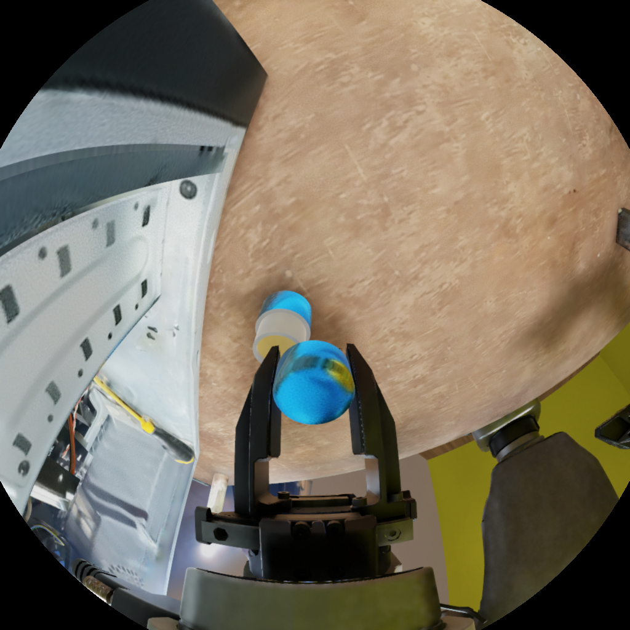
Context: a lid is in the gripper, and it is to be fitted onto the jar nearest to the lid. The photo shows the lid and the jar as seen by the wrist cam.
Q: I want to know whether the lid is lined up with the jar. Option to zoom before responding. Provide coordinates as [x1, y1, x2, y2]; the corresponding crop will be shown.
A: [200, 270, 390, 460]
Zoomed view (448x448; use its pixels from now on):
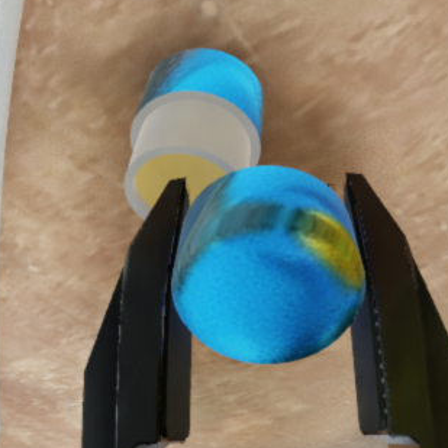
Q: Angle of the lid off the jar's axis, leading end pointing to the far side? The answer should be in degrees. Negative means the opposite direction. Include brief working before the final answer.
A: If it were straight, the lid would be seen about 48° from end-on
It's seen about 33° from end-on
Its rear end leans 48 - 33 = 15° to the near side, so its leading end points to the far side
So: 15
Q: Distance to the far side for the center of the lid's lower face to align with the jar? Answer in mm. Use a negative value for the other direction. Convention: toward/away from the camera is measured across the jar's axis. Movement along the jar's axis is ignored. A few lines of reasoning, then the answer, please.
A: Leading end at [267, 240], jar at [184, 194]
Gap along the axis ≈ 14.3 mm
Pushed straight on, it lands at [269, 190]
Its miss has a component of 15.1 px to the near side
Scale that way ≈ 3.37 px/mm
Offset = 15.1 / 3.37 = 4.5 mm
So: 4.5
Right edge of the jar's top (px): [246, 202]
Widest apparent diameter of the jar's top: 123 px
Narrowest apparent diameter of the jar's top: 88 px
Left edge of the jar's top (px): [123, 185]
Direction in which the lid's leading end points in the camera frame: [-0.02, -0.33, 0.94]
